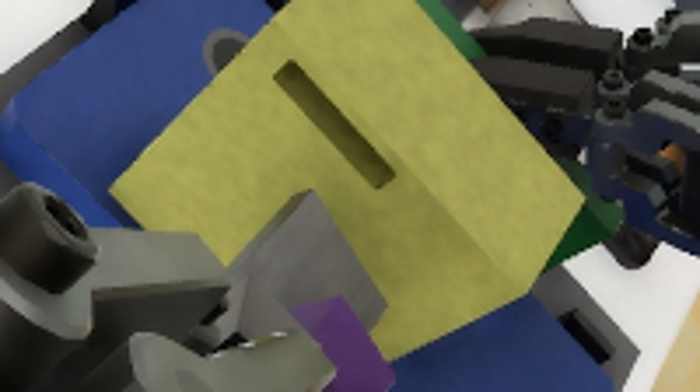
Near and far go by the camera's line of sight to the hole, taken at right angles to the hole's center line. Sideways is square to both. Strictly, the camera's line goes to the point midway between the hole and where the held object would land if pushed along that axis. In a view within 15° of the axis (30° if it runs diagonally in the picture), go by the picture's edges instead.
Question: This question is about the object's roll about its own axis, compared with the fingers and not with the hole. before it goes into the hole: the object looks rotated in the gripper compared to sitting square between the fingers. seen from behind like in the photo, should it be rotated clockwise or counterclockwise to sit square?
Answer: counterclockwise
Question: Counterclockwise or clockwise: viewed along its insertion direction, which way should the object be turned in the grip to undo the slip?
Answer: It should be turned counterclockwise in the grip.
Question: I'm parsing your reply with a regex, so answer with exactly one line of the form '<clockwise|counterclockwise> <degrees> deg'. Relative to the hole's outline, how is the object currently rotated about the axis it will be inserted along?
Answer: clockwise 13.7 deg
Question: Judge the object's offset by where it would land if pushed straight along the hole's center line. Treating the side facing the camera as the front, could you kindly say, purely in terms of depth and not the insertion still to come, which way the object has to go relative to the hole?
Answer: Toward the front
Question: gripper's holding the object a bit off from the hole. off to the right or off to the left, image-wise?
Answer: to the right
